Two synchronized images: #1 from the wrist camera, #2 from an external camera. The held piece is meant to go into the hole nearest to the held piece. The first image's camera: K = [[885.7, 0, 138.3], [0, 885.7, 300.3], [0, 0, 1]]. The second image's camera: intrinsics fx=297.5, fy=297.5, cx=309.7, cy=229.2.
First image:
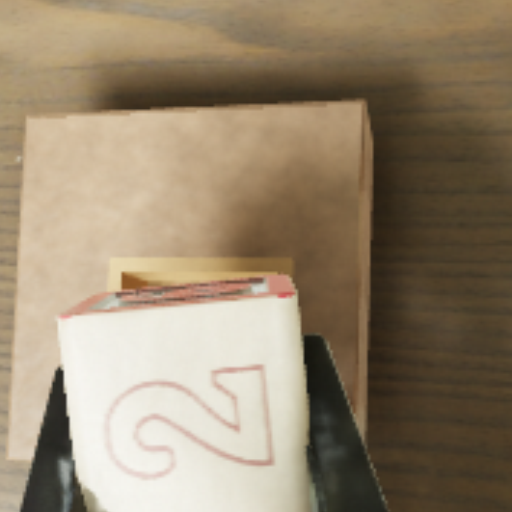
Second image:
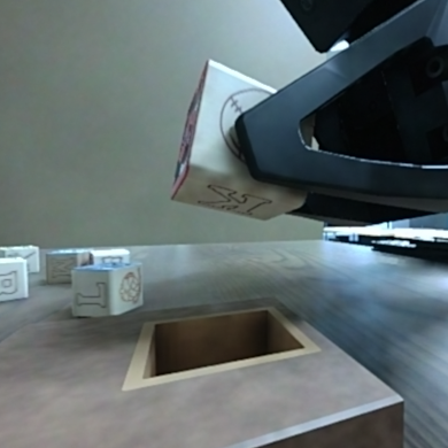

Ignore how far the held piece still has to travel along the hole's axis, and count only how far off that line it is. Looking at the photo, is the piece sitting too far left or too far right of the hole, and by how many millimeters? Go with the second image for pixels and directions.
Too far right, 3.3 mm
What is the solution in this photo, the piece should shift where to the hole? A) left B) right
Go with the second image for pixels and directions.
A
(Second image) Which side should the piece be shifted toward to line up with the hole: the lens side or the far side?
the lens side
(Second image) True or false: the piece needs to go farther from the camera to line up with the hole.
False
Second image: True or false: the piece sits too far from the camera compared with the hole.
True
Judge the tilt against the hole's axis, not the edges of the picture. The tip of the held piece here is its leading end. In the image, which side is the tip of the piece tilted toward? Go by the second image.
Left
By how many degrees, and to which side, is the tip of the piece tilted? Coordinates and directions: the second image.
9° to the left
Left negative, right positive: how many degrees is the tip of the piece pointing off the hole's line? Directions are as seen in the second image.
-9°
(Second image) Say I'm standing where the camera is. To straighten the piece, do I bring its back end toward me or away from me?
Toward
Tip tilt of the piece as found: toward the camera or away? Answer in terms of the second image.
As found, the tip is tilted 12° toward the camera.
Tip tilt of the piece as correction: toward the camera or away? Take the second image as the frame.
As correction, the tip should be tilted 12° away from the camera.
